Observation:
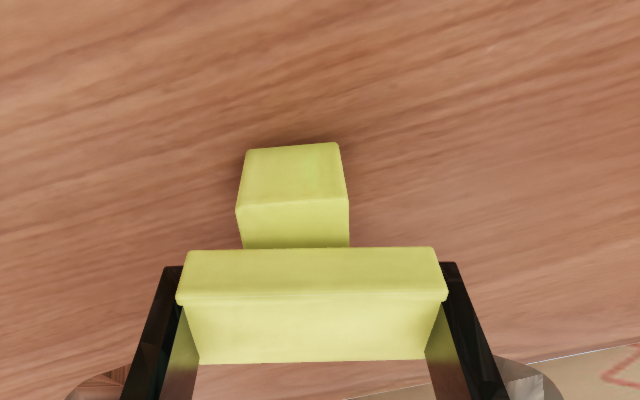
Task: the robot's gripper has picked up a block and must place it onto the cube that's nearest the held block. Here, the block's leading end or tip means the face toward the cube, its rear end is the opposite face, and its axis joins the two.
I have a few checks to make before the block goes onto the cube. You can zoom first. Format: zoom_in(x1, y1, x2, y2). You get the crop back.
zoom_in(120, 70, 450, 400)
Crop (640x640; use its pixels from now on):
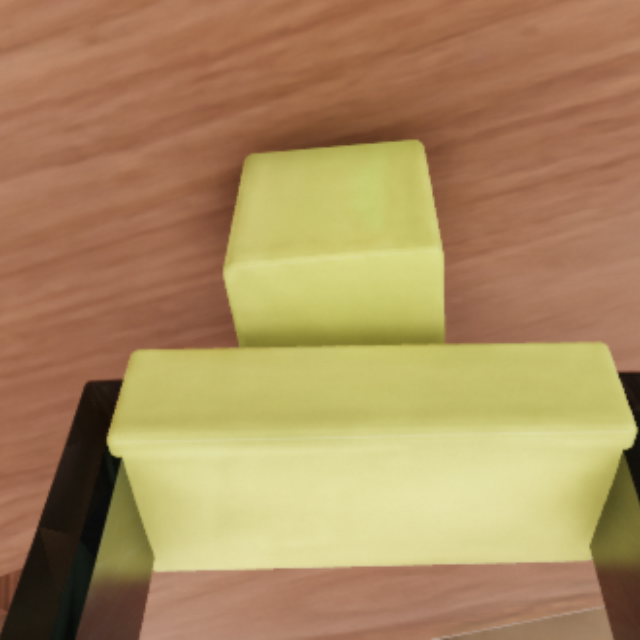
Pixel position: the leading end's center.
(371, 414)
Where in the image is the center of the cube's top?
(342, 340)
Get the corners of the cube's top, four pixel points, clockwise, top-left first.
(215, 266), (444, 246), (452, 404), (255, 421)
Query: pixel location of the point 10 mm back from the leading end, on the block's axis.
(372, 476)
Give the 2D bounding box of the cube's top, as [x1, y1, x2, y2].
[215, 246, 452, 421]
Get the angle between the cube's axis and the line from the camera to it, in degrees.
42 degrees
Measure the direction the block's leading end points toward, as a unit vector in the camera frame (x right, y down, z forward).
[-0.03, -0.64, 0.77]
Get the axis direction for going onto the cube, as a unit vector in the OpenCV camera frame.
[-0.04, -0.59, 0.81]
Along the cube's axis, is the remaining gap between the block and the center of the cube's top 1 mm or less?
no
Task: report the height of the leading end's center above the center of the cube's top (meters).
0.007 m
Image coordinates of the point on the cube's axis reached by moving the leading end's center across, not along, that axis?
(342, 374)
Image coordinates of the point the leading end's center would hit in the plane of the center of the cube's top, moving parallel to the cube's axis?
(370, 380)
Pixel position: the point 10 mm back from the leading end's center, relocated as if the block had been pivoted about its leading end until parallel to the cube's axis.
(373, 473)
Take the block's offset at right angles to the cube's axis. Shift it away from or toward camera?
Toward
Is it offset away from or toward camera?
Away
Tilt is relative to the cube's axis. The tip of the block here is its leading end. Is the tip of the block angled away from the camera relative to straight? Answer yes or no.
no
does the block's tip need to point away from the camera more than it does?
yes
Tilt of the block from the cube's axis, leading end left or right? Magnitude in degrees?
0 degrees
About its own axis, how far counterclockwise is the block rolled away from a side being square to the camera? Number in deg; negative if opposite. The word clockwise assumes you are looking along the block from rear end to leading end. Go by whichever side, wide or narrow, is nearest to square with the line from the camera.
-1
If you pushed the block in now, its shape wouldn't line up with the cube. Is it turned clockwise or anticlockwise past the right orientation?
It's turned clockwise past it.
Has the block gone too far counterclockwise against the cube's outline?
No
